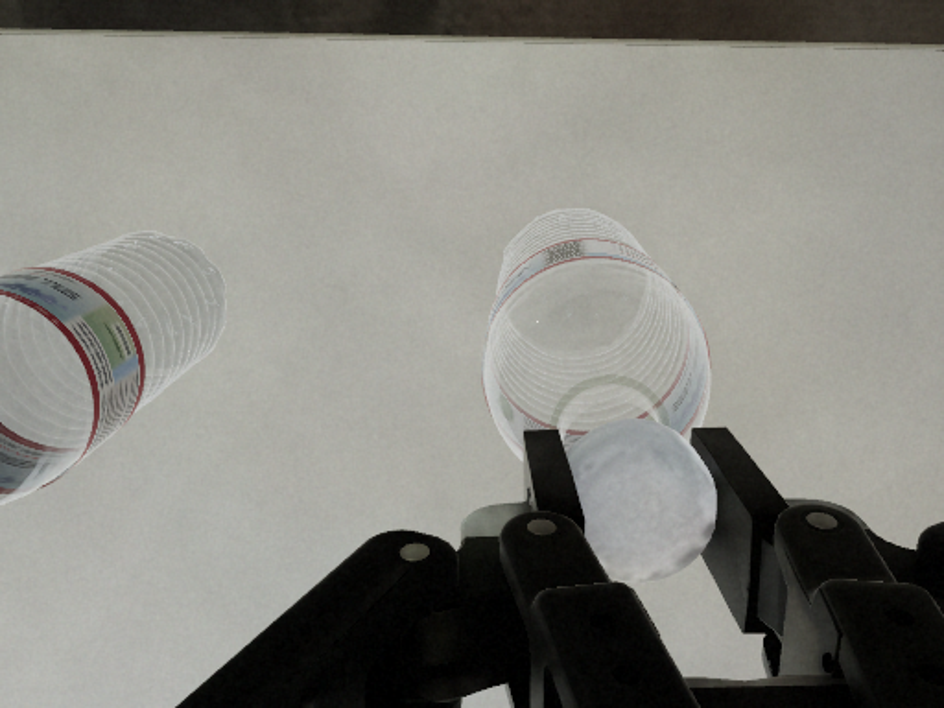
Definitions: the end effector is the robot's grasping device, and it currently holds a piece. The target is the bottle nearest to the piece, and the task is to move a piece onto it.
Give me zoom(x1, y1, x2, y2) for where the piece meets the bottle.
zoom(490, 250, 800, 560)
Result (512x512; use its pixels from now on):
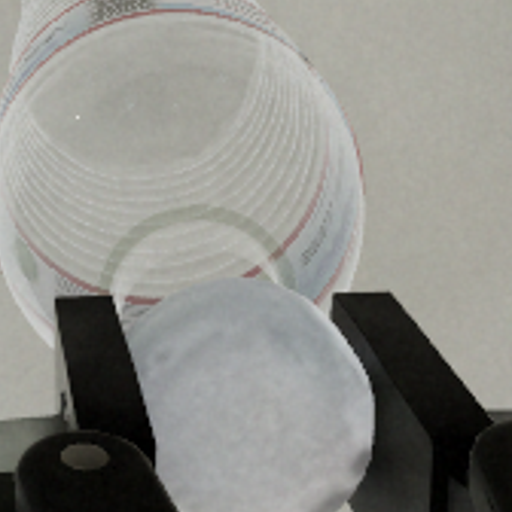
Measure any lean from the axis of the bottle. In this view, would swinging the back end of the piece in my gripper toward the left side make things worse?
No
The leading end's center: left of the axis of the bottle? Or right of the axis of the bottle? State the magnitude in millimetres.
Right, 1 mm
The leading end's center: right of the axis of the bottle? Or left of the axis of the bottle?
Right
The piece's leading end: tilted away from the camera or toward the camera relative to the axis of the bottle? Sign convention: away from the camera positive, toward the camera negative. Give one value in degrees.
2
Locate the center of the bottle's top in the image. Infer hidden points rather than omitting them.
[203, 329]
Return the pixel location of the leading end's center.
[229, 395]
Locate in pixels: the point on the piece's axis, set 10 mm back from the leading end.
[248, 430]
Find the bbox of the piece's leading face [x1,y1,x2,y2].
[105, 276, 353, 511]
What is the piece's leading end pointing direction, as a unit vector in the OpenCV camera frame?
[-0.02, -0.21, 0.98]
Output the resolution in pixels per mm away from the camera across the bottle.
7.1
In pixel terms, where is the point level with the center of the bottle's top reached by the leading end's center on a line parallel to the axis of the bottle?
[207, 311]
